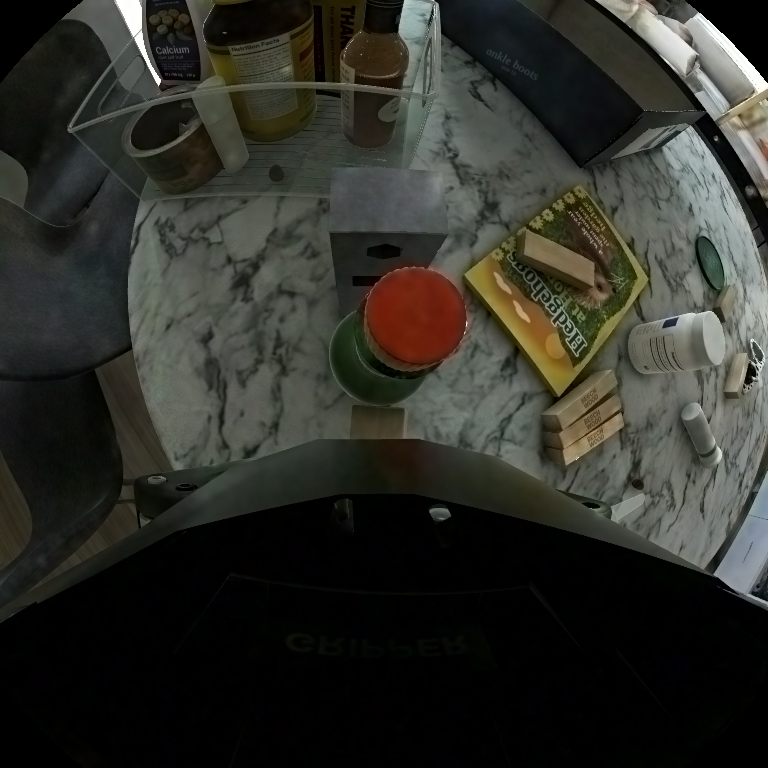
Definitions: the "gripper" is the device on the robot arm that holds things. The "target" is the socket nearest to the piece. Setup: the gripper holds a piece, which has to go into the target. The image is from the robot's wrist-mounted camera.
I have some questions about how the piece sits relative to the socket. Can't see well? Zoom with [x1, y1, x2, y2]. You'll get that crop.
[240, 200, 520, 480]
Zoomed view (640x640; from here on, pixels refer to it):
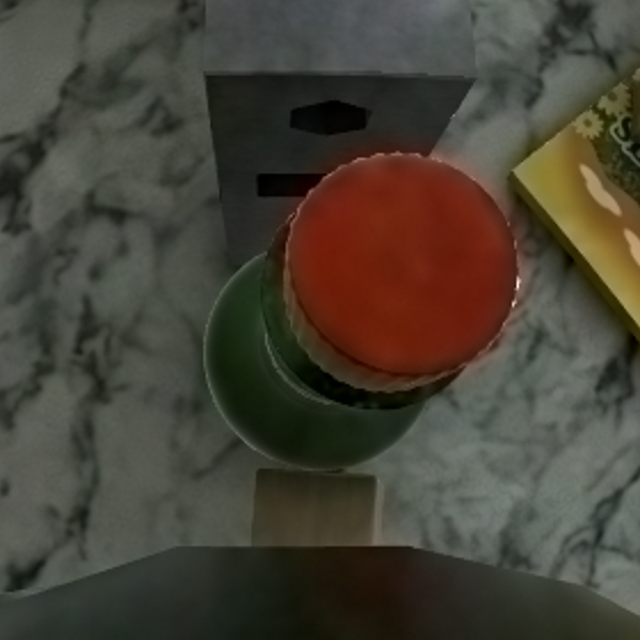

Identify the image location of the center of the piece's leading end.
(322, 476)

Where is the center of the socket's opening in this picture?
(314, 186)

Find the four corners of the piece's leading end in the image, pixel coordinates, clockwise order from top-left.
(255, 466), (377, 473), (384, 484), (272, 478)

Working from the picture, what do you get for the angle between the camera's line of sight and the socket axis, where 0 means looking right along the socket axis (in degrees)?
71

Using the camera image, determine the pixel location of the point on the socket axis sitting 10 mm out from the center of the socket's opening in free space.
(314, 227)

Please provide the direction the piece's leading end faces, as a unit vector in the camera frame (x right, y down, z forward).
[0.08, -0.98, 0.21]

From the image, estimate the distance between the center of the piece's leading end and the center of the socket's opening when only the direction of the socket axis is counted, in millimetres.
65

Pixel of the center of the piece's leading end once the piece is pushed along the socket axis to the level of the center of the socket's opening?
(314, 179)

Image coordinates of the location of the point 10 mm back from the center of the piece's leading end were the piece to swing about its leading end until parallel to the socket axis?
(323, 522)

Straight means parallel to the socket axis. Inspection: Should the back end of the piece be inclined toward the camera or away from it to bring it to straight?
The back end should be inclined 10° away from the camera.

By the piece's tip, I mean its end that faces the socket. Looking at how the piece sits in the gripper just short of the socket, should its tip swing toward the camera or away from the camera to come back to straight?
Its tip should swing 10° toward the camera.

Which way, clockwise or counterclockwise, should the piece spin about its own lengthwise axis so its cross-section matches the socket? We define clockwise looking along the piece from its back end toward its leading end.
clockwise

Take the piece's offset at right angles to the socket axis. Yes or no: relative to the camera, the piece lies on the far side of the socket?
No

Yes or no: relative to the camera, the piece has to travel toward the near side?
No

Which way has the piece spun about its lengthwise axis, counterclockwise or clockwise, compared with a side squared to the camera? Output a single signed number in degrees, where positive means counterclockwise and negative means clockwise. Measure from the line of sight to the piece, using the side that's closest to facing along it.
10

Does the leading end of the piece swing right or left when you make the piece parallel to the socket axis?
left
